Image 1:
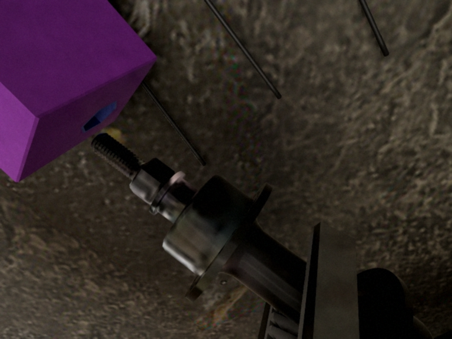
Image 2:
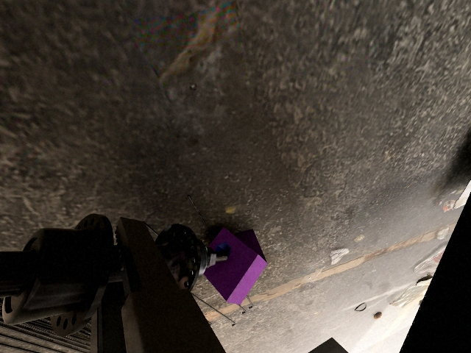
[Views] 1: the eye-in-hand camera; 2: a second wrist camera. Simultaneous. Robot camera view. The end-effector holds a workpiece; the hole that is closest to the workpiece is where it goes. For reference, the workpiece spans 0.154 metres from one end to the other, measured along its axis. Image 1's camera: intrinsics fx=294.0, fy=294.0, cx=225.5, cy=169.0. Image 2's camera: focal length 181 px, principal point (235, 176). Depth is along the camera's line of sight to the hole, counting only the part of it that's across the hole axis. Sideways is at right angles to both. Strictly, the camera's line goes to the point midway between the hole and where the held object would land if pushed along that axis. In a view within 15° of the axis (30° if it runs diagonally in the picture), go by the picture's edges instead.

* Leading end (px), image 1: (97, 140)
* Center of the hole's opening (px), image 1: (99, 117)
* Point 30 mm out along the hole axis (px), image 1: (159, 179)
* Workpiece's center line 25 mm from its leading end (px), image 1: (157, 185)
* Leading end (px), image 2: (224, 256)
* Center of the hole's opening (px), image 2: (222, 251)
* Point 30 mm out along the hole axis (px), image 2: (206, 240)
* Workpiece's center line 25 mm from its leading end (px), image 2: (204, 257)
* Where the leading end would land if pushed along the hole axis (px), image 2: (227, 258)
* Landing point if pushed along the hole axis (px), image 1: (83, 125)
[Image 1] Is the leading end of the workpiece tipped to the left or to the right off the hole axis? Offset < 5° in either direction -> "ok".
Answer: Left
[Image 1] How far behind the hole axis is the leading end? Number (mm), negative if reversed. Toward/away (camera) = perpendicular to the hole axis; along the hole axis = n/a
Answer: -5.5
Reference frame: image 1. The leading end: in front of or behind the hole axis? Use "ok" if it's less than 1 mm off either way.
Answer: In front
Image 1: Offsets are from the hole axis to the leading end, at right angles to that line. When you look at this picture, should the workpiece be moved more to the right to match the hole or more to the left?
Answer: right
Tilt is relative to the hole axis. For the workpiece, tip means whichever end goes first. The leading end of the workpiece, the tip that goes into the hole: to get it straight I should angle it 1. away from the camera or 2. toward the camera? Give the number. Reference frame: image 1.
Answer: 2
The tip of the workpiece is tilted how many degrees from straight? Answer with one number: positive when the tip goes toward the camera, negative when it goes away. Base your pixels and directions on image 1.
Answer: -17°
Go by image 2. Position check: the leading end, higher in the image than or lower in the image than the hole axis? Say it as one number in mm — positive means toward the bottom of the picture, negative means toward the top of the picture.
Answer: +6.4
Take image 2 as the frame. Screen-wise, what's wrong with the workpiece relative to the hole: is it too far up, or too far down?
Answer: It's too far down on the screen.
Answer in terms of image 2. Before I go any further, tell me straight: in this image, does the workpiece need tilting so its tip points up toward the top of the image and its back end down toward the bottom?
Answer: No
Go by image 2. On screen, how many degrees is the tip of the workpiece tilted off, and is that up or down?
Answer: 15°, up
